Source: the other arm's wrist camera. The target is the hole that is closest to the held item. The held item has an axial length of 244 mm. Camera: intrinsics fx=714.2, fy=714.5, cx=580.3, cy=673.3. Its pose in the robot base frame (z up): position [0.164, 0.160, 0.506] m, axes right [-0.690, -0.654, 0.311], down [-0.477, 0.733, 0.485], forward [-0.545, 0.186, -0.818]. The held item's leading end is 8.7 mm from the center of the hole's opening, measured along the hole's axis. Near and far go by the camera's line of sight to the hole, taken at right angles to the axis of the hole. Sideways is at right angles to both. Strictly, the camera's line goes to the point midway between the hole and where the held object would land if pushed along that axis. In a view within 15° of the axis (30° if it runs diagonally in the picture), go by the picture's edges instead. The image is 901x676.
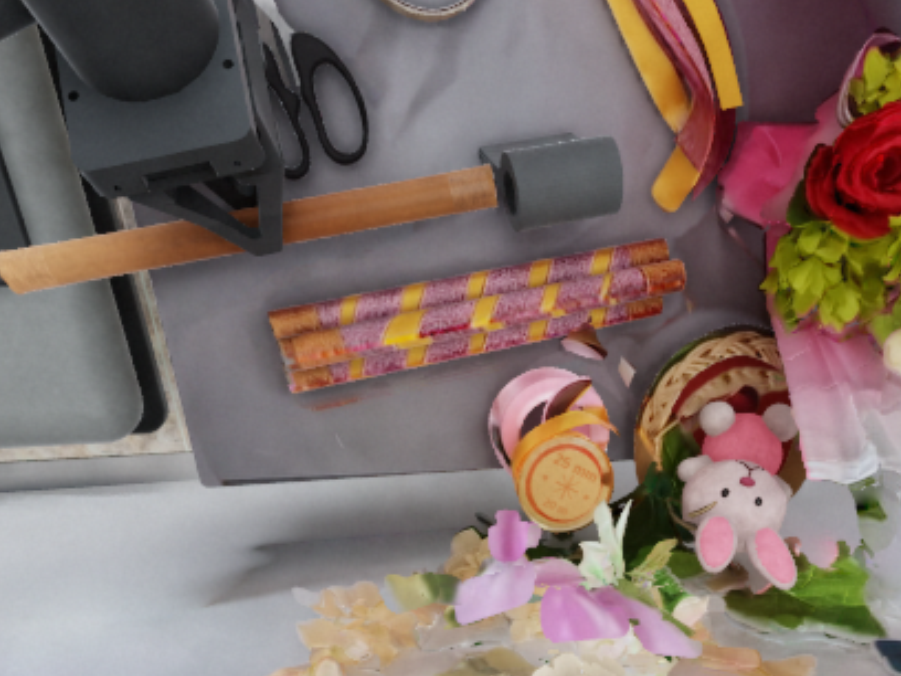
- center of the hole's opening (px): (510, 193)
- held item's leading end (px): (494, 185)
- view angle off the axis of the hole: 76°
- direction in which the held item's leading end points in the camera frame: [0.98, -0.22, 0.05]
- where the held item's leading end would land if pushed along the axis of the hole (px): (510, 182)
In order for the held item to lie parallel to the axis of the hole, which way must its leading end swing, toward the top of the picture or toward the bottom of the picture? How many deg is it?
0°
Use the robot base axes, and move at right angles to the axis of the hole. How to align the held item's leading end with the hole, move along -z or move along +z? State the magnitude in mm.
Can't tell exactly from this view: probably between 21.0 mm -z and 1.0 mm -z. A closer look or another angle would help.
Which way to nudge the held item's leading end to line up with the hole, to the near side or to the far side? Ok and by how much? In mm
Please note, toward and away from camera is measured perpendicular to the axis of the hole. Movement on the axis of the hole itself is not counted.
Can't tell exactly from this view: somewhere between 6.0 mm to the near side and 14.0 mm to the far side. I'd look again from closer, or from another side.
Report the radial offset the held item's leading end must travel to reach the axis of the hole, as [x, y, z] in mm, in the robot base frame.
[-3.3, 2.5, -5.4]
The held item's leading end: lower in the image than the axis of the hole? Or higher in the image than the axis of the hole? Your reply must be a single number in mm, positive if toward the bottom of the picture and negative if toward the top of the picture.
-4.3
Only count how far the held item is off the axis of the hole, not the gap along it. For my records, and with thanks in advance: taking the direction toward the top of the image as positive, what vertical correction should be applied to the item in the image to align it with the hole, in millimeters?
-4.3 mm
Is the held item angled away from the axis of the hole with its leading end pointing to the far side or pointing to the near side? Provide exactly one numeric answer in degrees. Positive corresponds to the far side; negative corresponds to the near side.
-9
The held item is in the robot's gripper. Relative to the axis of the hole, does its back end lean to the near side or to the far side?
far side
